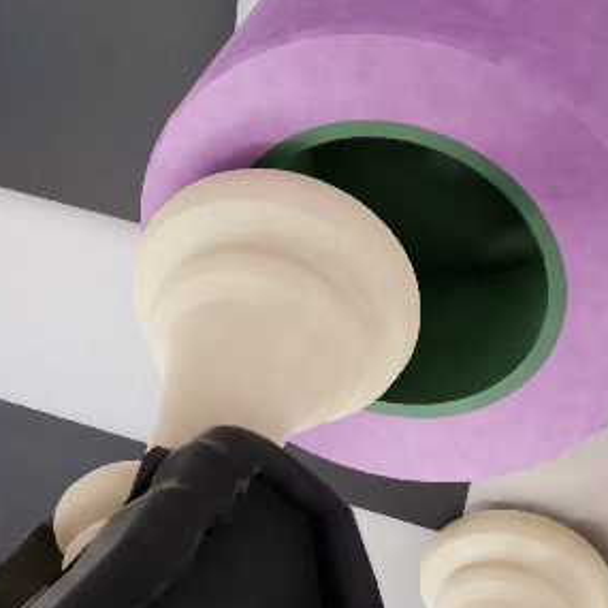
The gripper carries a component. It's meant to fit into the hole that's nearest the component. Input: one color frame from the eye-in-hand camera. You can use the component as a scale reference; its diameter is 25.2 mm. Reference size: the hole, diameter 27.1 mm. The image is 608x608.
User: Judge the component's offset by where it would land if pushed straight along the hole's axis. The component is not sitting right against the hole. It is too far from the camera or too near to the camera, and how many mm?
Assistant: Too far from the camera, by 4.8 mm.
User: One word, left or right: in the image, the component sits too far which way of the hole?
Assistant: left
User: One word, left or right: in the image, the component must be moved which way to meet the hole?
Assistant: right
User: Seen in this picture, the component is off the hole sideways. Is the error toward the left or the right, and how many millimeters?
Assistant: Toward the left, 7.8 mm
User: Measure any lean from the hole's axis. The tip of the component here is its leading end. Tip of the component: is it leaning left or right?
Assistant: Left.
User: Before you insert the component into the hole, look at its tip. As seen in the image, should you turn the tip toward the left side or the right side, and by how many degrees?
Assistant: The right side, 4 degrees
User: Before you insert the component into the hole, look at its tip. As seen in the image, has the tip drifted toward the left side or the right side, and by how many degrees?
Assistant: The left side, 4 degrees
